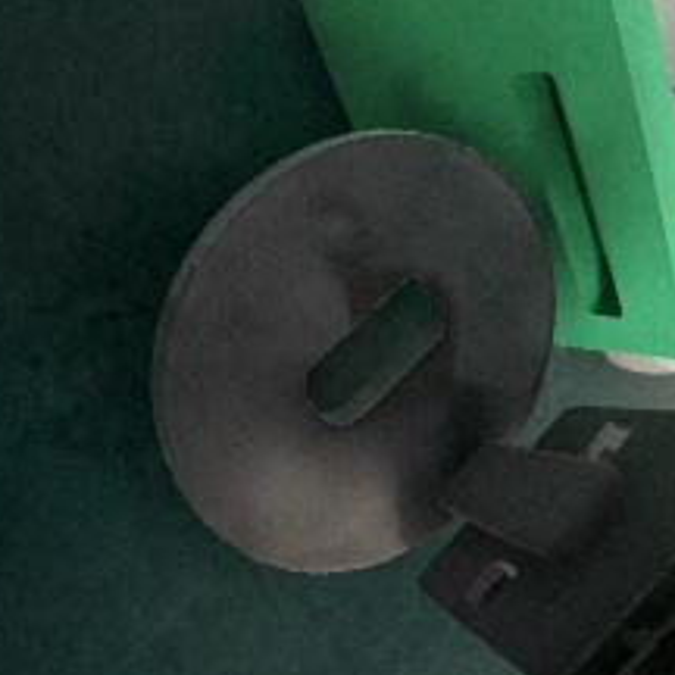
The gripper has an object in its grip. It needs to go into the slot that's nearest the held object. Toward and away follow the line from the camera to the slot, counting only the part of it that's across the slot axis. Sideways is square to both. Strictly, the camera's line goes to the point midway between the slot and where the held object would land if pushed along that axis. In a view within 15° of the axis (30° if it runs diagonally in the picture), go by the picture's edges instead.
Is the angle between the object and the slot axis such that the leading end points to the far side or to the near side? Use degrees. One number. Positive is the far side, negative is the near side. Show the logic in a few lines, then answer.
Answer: If it were straight, the object would be seen about 48° from end-on
It's seen about 60° from end-on
Its back end leans 60 - 48 = 12° to the far side, so its leading end points to the near side
Final answer: -12

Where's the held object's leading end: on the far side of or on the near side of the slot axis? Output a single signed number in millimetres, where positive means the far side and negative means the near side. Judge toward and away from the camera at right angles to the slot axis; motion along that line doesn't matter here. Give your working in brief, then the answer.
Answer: Leading end at (535, 229), slot at (572, 209)
Gap along the axis ≈ 3.3 mm
Pushed straight in, it lands at (542, 220)
Its miss has a component of 26.5 px to the far side
Scale that way ≈ 3.27 px/mm
Offset = 26.5 / 3.27 = 8.1 mm
Final answer: 8.1

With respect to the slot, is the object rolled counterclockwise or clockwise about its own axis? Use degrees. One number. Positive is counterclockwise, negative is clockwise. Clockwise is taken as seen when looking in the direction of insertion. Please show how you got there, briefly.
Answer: Across its leading end, its midline runs from (519, 187) to (550, 267)
Matched to the slot, that would run from (519, 186) to (550, 268)
So it's rolled about 1° clockwise
Final answer: -1

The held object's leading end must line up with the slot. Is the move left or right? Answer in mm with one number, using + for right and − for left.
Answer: 3.8
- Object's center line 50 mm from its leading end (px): (364, 392)
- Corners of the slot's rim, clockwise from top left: (507, 75), (552, 70), (625, 318), (587, 314)
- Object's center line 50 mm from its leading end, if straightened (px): (406, 408)
